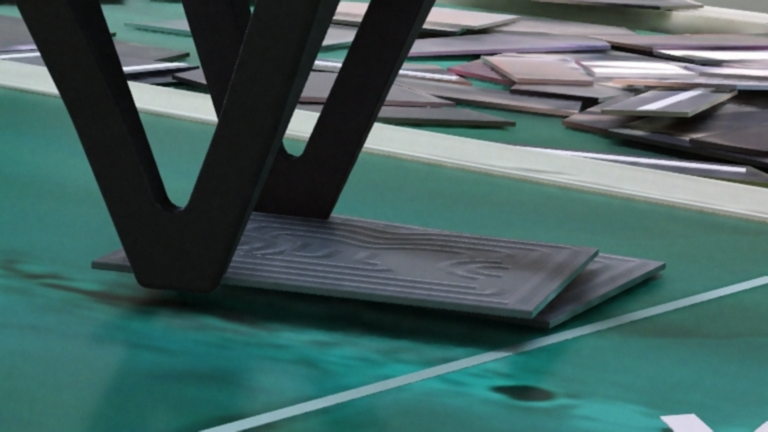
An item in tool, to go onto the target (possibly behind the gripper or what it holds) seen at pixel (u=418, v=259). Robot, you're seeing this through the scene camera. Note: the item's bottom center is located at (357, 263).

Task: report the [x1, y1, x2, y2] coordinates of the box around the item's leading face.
[91, 215, 598, 321]
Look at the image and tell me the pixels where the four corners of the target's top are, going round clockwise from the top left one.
(151, 257), (308, 208), (668, 261), (551, 320)
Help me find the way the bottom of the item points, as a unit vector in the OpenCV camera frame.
[-0.07, 0.98, 0.16]
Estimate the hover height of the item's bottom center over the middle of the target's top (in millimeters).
2.7
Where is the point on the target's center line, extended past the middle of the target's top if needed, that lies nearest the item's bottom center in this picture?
(419, 245)
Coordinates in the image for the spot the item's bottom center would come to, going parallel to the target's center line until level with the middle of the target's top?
(356, 277)
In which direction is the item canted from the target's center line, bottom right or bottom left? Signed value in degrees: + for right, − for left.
0
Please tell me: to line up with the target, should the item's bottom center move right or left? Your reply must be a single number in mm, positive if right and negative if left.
11.5
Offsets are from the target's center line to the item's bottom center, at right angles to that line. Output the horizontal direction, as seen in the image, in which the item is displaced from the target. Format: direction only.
left
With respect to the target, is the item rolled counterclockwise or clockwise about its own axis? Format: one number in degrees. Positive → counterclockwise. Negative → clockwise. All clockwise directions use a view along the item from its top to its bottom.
9
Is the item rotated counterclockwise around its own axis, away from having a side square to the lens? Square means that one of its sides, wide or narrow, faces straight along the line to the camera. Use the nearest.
no
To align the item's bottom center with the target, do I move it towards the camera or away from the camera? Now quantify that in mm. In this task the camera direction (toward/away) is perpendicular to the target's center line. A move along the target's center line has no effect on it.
22.5 mm away
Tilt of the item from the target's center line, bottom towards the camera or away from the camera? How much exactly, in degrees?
1° towards
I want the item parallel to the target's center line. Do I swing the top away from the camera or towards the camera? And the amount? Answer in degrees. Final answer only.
1° towards
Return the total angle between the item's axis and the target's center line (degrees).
1
